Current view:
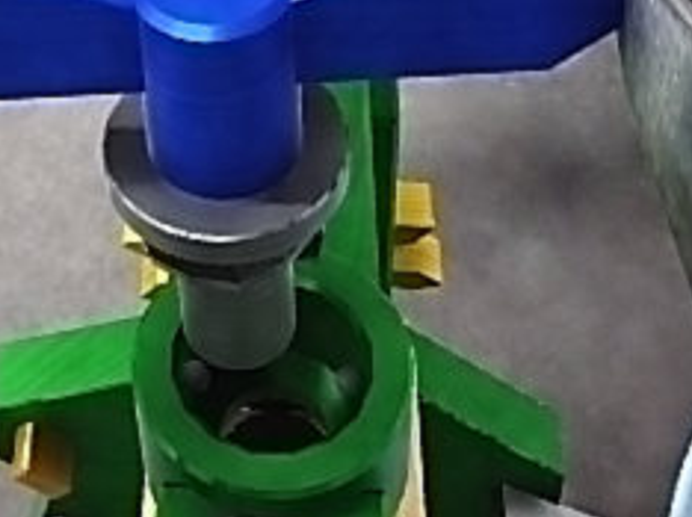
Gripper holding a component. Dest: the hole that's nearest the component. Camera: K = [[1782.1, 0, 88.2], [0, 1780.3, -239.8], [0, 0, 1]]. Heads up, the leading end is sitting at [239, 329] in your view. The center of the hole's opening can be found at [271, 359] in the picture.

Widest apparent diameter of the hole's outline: 190 px
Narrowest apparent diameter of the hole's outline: 171 px
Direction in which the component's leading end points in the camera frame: [0.10, 0.80, 0.59]
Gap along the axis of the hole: 1 mm
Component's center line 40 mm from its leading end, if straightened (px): [227, 98]
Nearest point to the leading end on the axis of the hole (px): [270, 352]
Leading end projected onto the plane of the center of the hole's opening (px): [239, 336]
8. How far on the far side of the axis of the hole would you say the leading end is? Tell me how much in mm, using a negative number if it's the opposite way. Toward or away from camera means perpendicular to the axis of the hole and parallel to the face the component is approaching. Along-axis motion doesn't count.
3
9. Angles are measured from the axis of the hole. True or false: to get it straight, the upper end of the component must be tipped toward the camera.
True
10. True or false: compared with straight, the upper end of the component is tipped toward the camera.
False
